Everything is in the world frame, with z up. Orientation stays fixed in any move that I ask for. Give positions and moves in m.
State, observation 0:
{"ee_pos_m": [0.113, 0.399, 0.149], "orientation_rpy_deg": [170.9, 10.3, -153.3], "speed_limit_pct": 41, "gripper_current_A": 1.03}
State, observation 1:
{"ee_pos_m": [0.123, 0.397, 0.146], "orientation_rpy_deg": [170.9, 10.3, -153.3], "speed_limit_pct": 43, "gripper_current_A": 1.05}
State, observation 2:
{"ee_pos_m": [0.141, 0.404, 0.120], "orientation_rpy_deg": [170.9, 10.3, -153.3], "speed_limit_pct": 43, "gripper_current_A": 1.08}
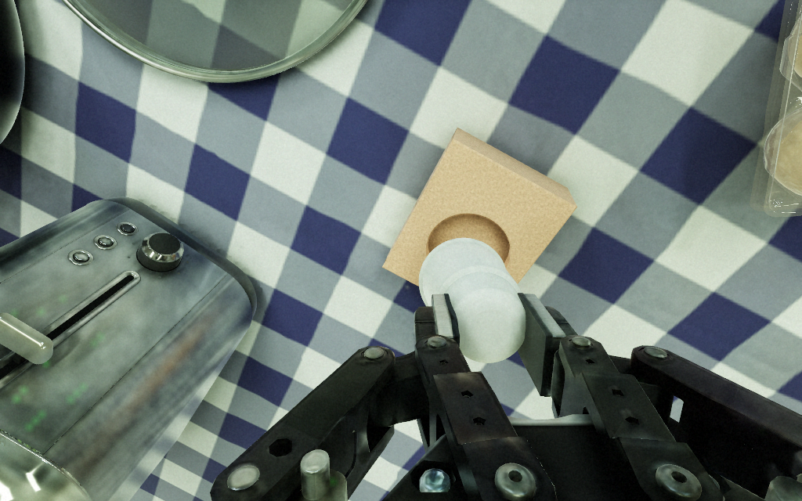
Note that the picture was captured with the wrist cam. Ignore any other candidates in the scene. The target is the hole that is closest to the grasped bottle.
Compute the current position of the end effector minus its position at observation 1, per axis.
[0.018, 0.007, -0.026]
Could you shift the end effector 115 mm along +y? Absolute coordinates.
[0.141, 0.519, 0.120]
